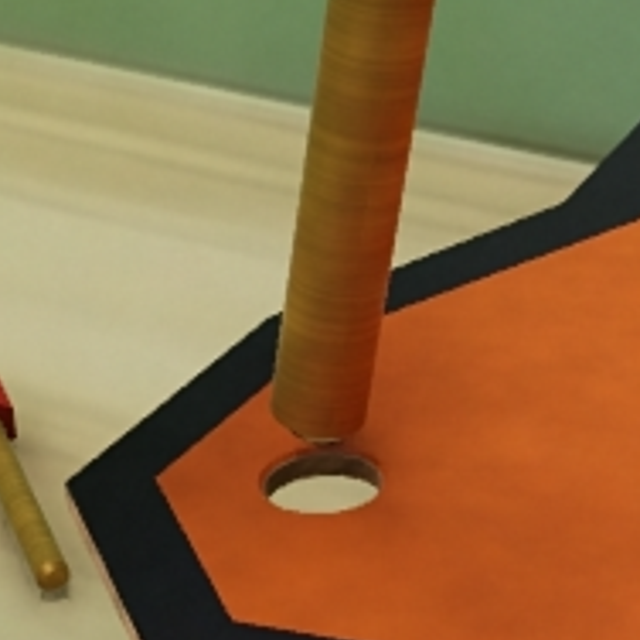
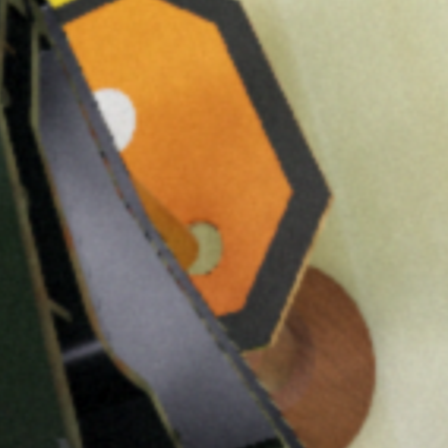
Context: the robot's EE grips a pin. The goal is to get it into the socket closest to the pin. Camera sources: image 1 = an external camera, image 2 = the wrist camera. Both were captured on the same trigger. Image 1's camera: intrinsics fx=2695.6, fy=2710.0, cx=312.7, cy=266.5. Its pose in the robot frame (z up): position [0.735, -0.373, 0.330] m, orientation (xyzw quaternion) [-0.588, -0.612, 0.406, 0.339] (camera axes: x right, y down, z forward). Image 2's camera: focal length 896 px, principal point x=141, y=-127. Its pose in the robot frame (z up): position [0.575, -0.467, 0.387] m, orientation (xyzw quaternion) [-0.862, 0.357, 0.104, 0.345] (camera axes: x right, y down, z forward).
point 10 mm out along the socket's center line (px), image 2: x=177, y=236
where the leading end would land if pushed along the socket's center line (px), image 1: x=318, y=464
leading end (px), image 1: x=315, y=425
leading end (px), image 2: x=183, y=254
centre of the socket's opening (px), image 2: x=198, y=247
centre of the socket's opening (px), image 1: x=322, y=479
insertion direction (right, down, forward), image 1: [0.06, 0.90, 0.44]
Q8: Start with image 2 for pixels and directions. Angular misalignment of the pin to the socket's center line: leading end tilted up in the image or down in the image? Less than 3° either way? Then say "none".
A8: down
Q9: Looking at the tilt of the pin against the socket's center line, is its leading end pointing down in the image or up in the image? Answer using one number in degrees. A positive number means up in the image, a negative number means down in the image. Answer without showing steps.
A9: -8.6
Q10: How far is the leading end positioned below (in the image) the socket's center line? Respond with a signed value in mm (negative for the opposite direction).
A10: 2
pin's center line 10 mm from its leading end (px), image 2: x=159, y=232
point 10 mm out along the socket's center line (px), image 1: x=315, y=371
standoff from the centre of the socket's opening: 4 mm
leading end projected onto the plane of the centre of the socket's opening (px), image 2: x=191, y=258
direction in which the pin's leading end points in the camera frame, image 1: [-0.12, 0.84, 0.52]
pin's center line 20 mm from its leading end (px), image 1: x=347, y=216
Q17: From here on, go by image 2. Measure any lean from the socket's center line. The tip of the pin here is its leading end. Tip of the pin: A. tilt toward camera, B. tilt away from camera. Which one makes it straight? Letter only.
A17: B
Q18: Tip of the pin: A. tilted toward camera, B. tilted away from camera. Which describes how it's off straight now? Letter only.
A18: A
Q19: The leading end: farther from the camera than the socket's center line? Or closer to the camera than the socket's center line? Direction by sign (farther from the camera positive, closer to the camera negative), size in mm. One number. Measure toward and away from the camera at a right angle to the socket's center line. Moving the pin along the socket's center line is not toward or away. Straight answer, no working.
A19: 0
